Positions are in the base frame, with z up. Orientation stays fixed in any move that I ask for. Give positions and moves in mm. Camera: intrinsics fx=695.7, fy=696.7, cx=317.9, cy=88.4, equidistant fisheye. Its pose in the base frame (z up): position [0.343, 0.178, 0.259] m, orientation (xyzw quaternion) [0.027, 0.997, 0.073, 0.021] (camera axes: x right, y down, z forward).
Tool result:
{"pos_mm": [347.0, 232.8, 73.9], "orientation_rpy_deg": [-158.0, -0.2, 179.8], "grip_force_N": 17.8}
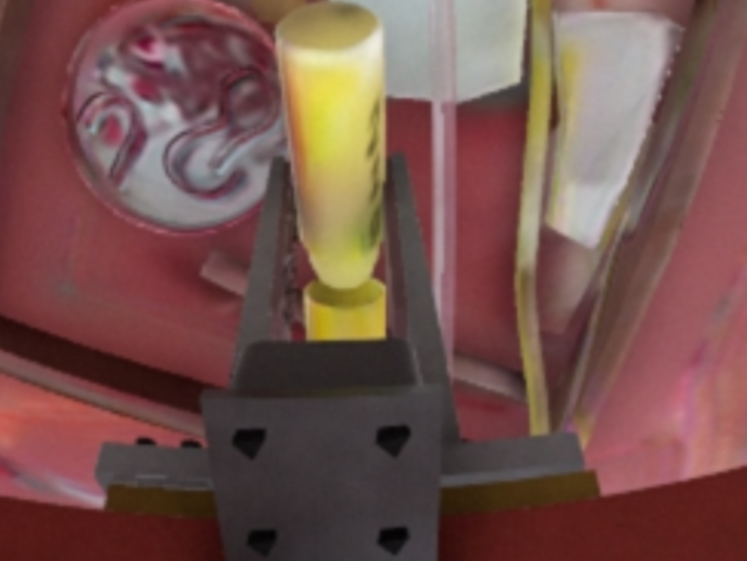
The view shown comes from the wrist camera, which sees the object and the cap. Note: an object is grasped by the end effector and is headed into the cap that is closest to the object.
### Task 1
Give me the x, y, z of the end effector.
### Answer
[347.0, 232.8, 73.9]
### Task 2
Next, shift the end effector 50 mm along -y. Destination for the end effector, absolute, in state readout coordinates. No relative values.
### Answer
[347.0, 182.8, 73.9]
